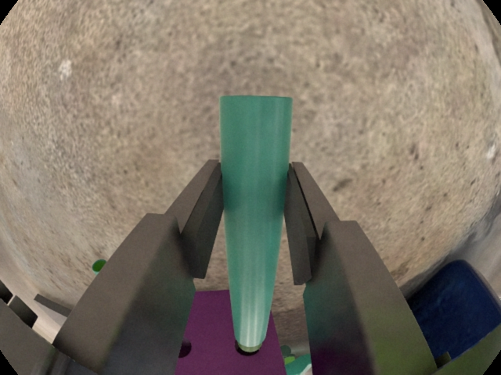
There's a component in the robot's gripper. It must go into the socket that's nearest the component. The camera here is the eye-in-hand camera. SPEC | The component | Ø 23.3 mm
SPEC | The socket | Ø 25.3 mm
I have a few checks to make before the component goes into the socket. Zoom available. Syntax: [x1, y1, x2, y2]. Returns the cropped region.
[180, 255, 300, 375]
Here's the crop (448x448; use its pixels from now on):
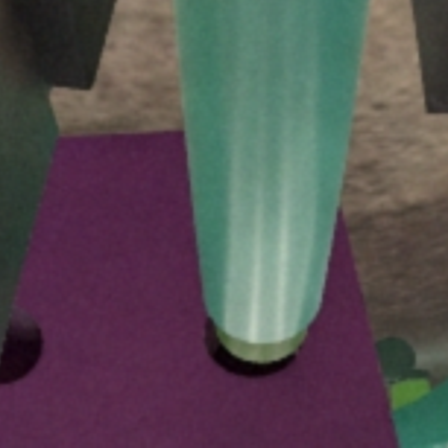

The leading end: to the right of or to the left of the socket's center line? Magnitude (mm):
Right, 1.9 mm

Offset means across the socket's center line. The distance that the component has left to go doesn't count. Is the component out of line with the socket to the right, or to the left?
right

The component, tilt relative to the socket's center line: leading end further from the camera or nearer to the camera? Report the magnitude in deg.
Nearer, 2 degrees

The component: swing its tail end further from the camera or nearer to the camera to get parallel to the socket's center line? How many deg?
Nearer, 2 degrees

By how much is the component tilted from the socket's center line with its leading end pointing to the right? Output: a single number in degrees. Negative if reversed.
-1

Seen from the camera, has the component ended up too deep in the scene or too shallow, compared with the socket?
Too shallow

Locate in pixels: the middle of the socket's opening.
[253, 333]

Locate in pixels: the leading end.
[261, 324]

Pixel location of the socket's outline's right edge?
[303, 332]

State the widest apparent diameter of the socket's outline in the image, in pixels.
101 px

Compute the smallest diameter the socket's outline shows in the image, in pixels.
85 px

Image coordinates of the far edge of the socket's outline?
[252, 291]

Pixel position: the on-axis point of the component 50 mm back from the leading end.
[264, 221]

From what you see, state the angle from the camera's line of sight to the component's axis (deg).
22 degrees

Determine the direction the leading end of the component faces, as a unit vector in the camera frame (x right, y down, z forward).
[-0.01, 0.90, 0.43]

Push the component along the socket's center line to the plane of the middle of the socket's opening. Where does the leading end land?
[261, 361]

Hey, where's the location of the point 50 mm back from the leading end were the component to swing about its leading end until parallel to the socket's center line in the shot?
[261, 231]

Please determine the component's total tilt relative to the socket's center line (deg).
2 degrees
